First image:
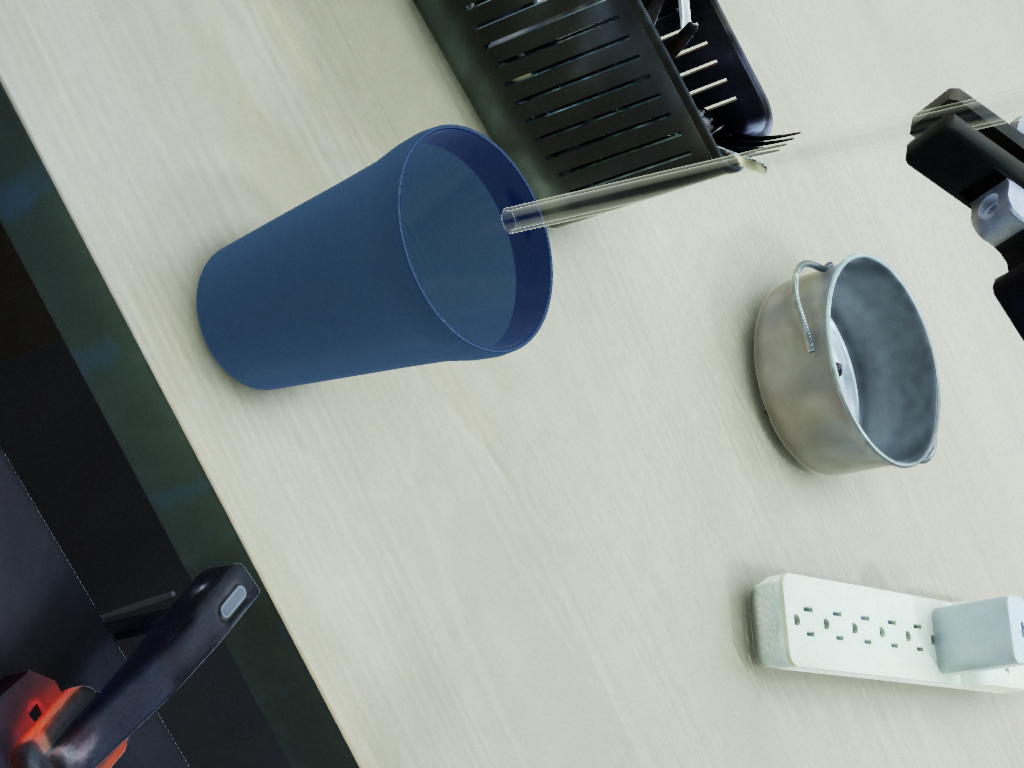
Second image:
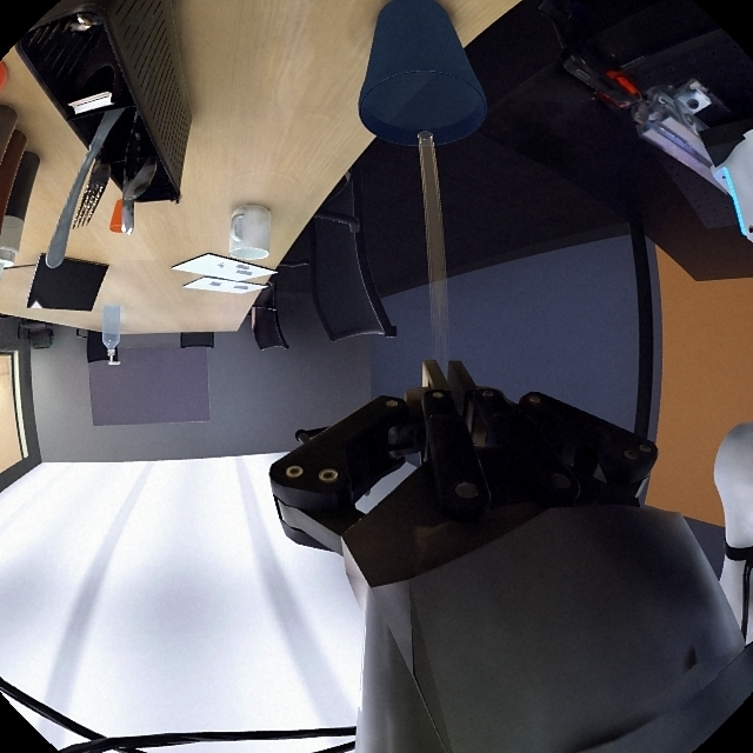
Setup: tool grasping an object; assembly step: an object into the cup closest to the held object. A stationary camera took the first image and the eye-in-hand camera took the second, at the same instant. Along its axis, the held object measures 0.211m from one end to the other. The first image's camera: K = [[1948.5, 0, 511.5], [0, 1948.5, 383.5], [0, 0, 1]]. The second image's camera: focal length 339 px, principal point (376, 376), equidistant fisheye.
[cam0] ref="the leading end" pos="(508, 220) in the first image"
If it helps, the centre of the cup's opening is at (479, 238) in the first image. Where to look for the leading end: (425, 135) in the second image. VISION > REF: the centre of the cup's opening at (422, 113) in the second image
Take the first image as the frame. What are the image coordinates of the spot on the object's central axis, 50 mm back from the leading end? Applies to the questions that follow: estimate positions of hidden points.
(630, 193)
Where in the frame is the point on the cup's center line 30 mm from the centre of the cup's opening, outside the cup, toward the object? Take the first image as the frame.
(543, 215)
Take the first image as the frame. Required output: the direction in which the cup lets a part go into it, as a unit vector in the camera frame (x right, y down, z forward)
[-0.76, 0.22, 0.61]
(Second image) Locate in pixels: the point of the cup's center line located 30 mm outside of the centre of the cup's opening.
(425, 147)
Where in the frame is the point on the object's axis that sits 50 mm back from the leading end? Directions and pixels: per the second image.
(431, 194)
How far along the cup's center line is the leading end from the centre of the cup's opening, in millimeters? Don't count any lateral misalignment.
17 mm
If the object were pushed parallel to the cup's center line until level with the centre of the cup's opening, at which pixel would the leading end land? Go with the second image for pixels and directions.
(423, 116)
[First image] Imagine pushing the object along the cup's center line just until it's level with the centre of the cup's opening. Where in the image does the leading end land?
(472, 233)
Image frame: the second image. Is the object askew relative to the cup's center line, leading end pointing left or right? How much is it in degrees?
Left, 2°
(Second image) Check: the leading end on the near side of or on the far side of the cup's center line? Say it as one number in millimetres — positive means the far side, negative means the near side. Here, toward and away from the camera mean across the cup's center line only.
4
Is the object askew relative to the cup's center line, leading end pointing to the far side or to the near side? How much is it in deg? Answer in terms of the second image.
Far side, 6°
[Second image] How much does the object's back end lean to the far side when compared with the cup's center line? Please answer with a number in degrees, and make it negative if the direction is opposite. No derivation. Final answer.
-6
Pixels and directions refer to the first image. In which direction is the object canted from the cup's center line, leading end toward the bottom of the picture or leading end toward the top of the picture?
Up
